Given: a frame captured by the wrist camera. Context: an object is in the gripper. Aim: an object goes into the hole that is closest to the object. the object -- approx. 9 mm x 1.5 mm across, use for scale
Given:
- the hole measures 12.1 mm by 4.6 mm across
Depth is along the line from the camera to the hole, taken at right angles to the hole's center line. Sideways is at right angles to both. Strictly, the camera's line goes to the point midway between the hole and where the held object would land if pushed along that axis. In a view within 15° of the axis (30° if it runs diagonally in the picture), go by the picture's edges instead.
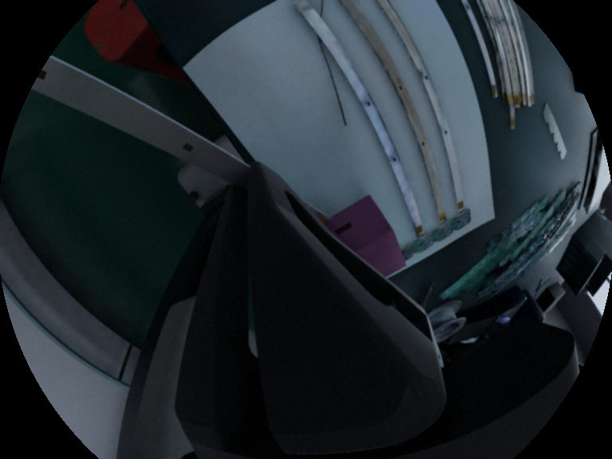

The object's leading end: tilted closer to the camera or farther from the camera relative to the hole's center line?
farther

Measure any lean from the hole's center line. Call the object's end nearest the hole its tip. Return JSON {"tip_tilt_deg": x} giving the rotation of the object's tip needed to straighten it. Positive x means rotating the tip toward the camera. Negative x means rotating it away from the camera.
{"tip_tilt_deg": 19}
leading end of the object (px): x=324, y=222
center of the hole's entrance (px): x=343, y=228
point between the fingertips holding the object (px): x=254, y=179
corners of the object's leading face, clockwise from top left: x=318, y=225, x=330, y=217, x=331, y=219, x=319, y=227
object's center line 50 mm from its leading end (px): x=275, y=194
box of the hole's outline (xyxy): [334, 221, 352, 235]
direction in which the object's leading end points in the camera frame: [0.49, 0.21, 0.85]
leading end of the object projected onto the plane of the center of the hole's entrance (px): x=334, y=234
